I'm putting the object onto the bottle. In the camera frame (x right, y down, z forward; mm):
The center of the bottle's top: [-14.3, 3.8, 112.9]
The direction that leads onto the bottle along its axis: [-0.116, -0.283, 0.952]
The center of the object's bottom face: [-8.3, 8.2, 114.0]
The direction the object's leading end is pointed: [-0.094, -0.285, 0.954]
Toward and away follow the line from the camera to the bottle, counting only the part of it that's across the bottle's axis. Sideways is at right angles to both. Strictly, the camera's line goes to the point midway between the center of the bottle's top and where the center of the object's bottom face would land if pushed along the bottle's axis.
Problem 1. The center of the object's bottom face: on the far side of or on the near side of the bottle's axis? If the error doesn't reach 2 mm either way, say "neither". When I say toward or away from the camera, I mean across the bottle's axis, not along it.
far side

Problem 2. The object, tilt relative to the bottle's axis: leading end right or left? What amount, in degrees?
right, 1 degree

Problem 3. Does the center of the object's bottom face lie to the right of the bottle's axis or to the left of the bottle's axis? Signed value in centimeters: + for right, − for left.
0.6
